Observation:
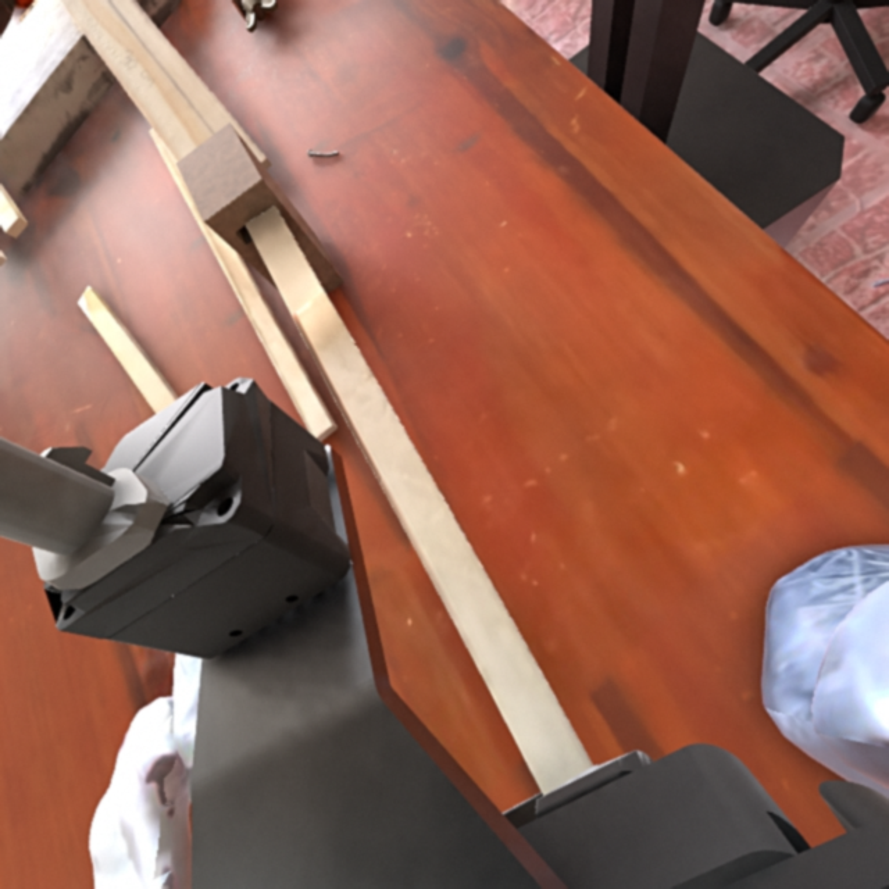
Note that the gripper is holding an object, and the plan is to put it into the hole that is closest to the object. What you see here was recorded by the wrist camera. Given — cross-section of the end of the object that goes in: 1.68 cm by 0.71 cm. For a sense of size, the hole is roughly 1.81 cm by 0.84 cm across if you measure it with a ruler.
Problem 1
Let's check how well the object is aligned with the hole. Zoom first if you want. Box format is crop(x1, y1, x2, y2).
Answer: crop(200, 180, 340, 320)
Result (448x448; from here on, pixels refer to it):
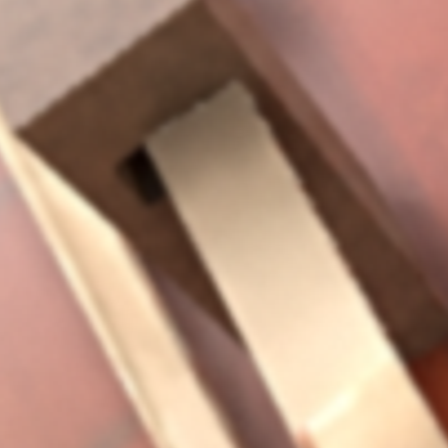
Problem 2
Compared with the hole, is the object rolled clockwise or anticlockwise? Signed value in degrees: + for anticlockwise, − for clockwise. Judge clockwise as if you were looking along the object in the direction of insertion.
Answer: -6
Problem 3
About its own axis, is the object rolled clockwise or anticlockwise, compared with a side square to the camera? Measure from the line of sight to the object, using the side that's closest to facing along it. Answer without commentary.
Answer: anticlockwise
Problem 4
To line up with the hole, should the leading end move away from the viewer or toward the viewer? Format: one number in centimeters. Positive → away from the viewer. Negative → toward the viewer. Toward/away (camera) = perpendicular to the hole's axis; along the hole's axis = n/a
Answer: 0.34
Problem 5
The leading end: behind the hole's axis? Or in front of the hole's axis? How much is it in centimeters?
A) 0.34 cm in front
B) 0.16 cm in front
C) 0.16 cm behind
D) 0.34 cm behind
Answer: A
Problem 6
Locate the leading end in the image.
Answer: (201, 124)
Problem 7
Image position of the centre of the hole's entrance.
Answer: (178, 153)
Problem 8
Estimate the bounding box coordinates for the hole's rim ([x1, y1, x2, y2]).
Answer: [117, 99, 237, 204]
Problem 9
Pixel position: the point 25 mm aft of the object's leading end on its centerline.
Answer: (265, 242)
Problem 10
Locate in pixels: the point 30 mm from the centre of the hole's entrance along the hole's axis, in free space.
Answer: (252, 294)
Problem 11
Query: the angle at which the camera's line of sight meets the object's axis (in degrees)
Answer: 38°
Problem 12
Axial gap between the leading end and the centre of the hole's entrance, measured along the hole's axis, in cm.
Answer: 0.08 cm
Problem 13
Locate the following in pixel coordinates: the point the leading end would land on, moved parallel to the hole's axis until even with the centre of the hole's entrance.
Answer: (199, 120)
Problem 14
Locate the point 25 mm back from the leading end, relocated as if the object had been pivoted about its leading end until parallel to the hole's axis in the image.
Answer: (264, 240)
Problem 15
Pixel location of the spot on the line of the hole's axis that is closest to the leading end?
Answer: (180, 157)
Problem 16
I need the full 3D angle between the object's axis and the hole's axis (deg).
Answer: 1°
